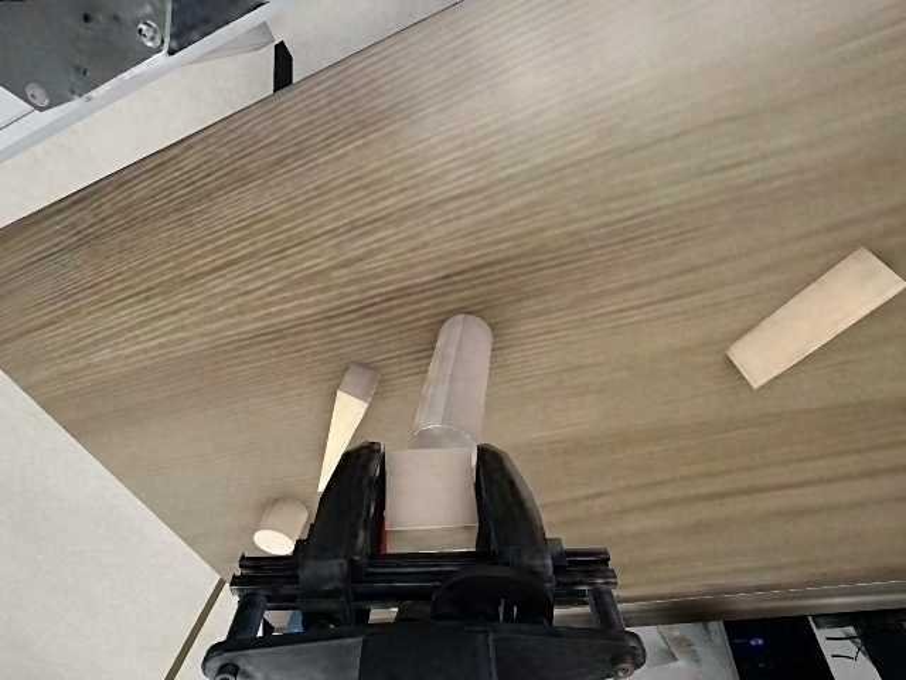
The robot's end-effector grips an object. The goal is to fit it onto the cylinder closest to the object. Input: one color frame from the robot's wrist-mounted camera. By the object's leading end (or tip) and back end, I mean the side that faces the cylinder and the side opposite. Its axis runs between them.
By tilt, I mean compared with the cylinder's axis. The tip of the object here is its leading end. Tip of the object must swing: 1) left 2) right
2
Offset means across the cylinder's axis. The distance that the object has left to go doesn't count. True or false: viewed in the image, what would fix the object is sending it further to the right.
True
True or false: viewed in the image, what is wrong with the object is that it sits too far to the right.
False
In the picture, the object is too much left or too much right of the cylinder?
Too much left
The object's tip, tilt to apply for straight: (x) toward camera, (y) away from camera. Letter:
y
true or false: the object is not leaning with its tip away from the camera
true
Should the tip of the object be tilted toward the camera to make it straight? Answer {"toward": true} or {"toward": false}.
{"toward": false}
